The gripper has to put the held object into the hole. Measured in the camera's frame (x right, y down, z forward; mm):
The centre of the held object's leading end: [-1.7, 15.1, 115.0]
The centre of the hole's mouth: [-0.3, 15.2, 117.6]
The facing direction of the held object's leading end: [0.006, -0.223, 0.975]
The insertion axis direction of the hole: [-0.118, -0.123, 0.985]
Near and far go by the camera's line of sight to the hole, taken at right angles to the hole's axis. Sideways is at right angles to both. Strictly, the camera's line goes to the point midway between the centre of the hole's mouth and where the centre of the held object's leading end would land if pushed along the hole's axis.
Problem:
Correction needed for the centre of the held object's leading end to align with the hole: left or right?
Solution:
right
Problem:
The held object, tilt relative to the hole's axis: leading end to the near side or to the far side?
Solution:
near side
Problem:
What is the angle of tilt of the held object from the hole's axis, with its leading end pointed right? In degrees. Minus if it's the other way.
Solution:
9
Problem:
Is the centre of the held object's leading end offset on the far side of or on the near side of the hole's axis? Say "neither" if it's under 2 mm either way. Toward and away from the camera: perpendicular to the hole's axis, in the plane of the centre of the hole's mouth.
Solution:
neither
